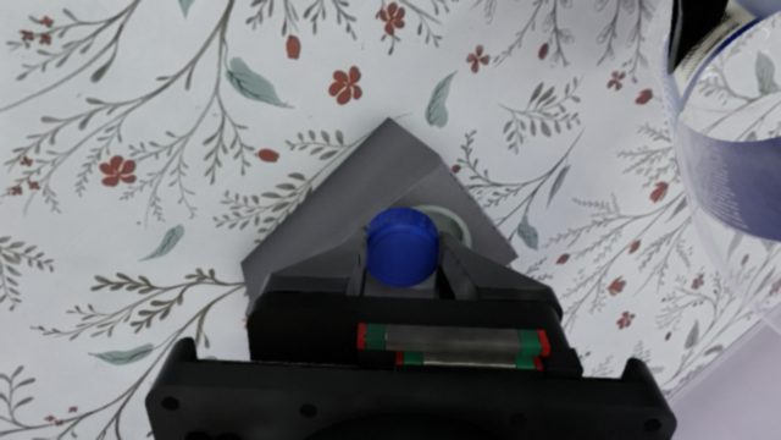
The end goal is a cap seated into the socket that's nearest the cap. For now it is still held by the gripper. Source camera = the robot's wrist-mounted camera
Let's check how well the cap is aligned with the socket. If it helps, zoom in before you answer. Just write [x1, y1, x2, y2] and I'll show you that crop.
[270, 50, 530, 310]
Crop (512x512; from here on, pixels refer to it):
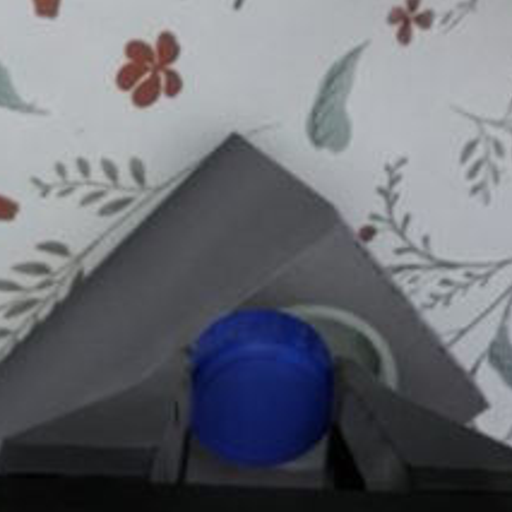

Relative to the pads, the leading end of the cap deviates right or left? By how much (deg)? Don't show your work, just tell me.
right, 1.0°

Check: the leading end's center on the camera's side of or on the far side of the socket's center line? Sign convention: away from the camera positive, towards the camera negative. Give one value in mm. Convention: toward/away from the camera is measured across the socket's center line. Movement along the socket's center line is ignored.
-7.4

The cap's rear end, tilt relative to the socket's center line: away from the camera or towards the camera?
away

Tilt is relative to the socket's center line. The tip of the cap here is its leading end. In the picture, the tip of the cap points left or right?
right

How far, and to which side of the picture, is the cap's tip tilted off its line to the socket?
5.6° to the right
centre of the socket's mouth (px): (304, 391)
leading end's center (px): (260, 374)
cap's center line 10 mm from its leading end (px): (259, 402)
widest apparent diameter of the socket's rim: 166 px
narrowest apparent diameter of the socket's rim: 144 px
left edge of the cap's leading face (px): (187, 385)
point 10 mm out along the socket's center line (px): (310, 415)
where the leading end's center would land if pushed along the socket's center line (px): (259, 368)
